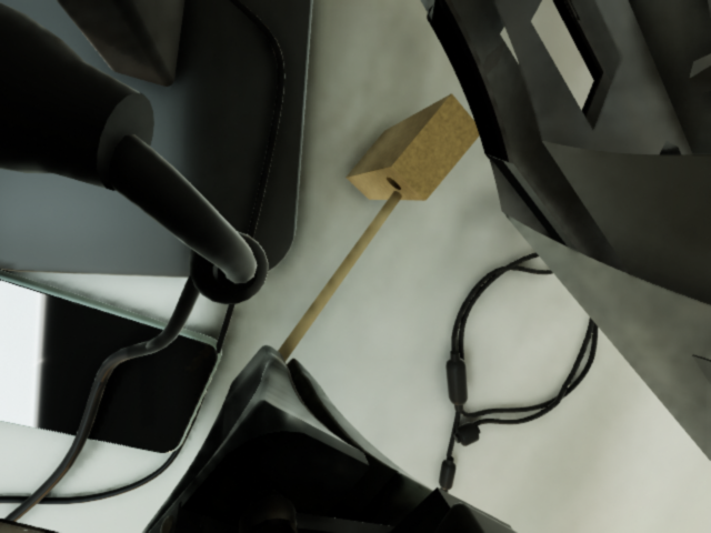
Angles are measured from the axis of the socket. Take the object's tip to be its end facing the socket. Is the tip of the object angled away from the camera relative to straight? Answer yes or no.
yes
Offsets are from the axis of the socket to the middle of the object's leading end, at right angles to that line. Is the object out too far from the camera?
No
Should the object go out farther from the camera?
Yes
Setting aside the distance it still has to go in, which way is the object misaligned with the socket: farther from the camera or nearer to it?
Nearer
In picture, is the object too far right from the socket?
Yes
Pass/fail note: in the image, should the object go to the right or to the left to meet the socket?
To the left
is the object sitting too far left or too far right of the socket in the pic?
too far right
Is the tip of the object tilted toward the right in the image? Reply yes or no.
no
